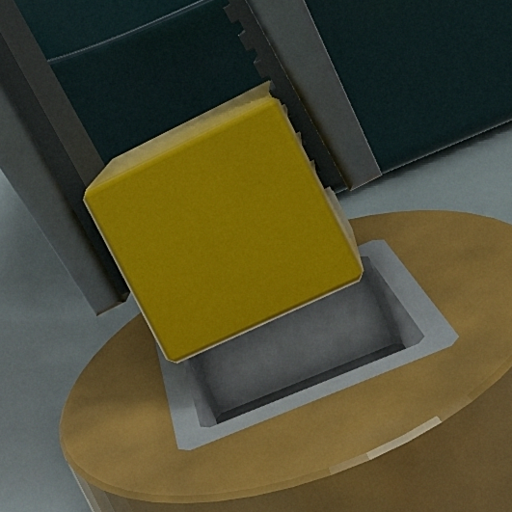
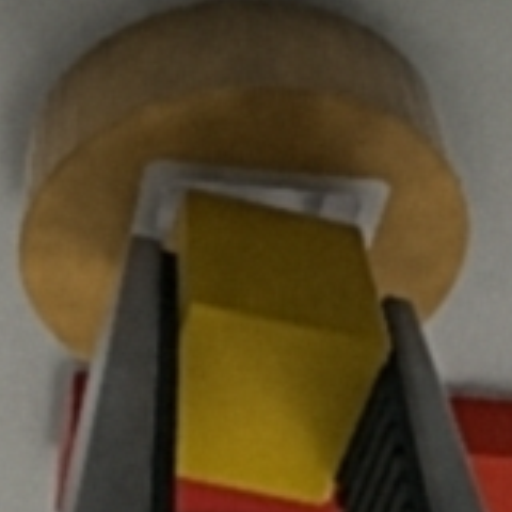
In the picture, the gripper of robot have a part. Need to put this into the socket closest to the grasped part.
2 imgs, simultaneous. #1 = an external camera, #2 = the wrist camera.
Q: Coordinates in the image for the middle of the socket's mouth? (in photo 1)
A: [289, 335]
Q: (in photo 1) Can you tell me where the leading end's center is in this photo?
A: [267, 296]
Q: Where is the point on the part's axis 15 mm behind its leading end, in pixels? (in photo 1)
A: [220, 205]
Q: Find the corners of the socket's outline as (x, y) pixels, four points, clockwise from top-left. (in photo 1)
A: [175, 331], [365, 253], [427, 340], [201, 430]
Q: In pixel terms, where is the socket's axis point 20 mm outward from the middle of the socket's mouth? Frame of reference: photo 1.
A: [237, 215]
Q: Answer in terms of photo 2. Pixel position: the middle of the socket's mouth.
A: [245, 259]
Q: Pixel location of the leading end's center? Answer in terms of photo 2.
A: [247, 280]
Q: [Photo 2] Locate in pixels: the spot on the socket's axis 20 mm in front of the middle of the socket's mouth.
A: [257, 367]
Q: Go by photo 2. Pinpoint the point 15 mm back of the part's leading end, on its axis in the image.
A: [253, 348]
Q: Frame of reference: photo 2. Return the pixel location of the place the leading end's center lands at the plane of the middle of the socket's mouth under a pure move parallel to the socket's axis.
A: [244, 250]
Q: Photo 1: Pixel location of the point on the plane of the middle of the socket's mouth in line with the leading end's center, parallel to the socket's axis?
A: [282, 331]
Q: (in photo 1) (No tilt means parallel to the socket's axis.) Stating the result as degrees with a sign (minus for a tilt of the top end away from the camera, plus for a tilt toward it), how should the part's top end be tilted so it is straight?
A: +11°
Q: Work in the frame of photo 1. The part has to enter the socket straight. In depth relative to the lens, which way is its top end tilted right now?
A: Away from the lens
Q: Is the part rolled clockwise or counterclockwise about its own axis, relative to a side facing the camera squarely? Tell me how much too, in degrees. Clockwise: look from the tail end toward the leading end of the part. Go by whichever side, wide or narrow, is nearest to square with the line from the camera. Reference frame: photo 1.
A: 7° clockwise
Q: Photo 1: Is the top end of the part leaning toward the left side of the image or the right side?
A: Left side
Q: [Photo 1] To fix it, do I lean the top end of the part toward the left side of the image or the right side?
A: Right side
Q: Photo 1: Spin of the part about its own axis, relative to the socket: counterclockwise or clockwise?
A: Clockwise
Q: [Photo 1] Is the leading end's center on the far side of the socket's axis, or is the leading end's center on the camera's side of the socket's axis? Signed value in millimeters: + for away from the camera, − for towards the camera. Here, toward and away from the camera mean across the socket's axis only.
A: +2.0
